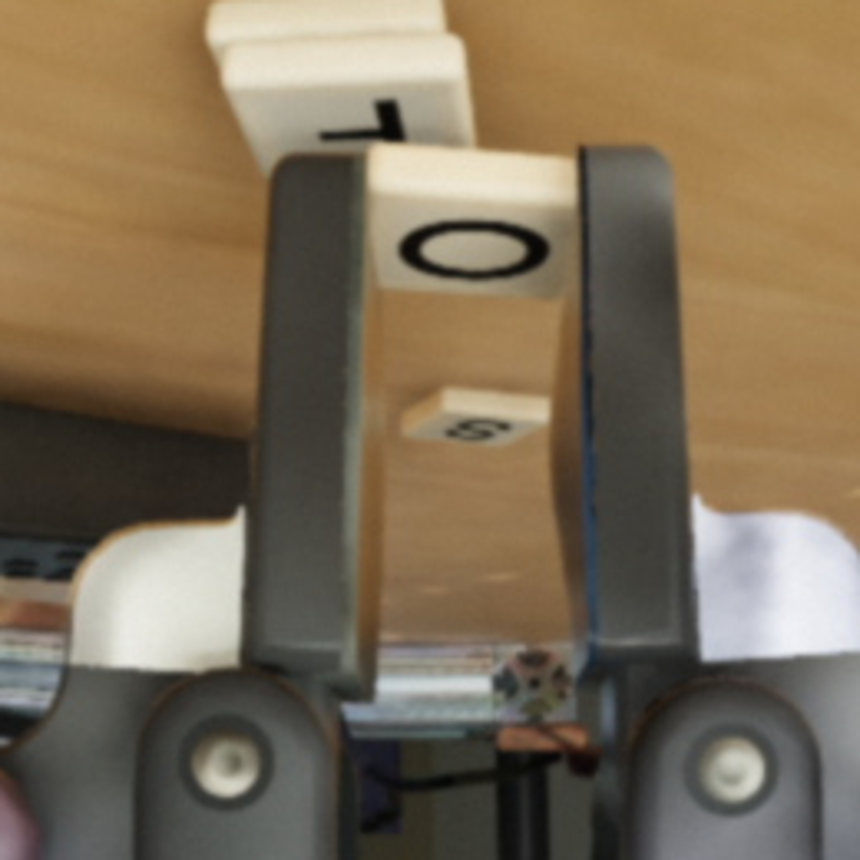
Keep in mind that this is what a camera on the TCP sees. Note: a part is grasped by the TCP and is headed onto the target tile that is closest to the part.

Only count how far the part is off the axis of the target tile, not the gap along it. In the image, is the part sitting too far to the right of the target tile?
Yes
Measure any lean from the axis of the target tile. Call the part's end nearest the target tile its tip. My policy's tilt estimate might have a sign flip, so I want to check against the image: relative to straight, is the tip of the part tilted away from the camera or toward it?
The tip is tilted away from the camera.
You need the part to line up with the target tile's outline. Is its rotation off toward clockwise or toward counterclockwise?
It's off toward clockwise.
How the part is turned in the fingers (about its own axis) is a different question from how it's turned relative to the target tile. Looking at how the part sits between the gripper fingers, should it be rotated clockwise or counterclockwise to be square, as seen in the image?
Counterclockwise
